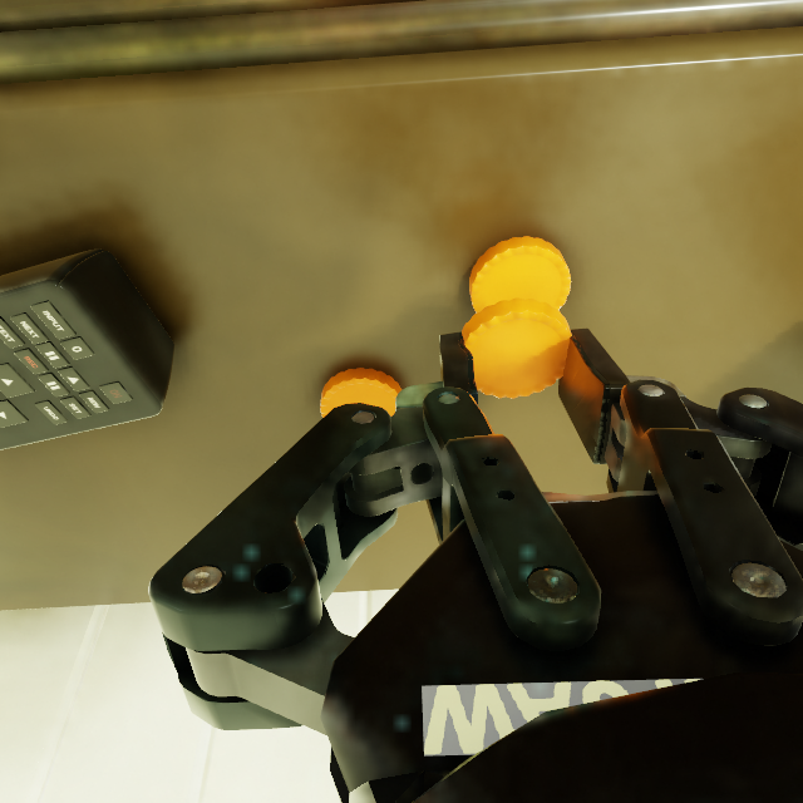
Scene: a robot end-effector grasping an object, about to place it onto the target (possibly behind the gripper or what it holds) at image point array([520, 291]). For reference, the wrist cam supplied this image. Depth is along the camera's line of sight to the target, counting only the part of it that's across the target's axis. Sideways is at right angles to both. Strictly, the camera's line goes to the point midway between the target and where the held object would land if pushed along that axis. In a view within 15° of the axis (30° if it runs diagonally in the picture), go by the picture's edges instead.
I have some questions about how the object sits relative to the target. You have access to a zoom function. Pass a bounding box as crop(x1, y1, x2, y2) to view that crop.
crop(370, 180, 600, 410)
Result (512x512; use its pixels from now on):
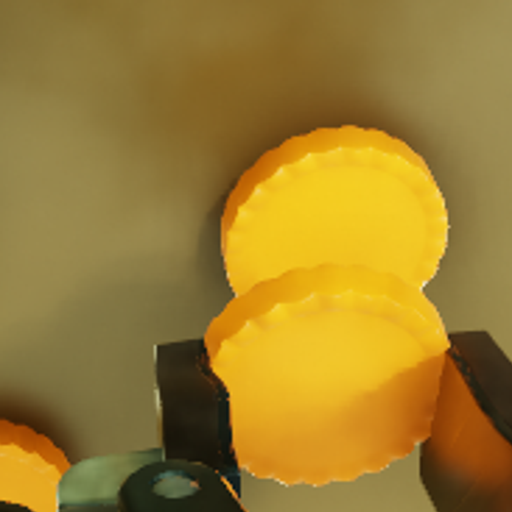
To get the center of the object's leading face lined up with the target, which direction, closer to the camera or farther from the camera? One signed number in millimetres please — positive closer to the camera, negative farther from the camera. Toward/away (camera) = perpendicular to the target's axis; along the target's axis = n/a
-2.9
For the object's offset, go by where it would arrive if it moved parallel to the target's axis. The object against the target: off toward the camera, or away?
toward the camera
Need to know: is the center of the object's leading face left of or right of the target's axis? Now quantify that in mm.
left, 6.5 mm
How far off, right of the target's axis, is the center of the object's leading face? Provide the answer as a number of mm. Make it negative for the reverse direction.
-6.5
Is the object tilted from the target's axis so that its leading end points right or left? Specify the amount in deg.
right, 1.9°
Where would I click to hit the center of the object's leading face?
(318, 363)
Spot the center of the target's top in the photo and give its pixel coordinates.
(335, 248)
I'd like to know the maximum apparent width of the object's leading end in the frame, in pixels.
254 px
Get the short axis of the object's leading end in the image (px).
186 px
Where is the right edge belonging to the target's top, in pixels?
(447, 212)
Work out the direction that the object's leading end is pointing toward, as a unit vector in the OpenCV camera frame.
[0.00, -0.71, 0.70]
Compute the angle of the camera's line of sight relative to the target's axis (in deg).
35.2°
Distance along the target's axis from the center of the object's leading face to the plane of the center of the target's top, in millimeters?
27.2 mm
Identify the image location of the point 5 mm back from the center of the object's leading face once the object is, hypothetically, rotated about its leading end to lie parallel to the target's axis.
(325, 387)
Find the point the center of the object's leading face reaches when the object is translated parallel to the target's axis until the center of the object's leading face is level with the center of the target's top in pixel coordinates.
(287, 247)
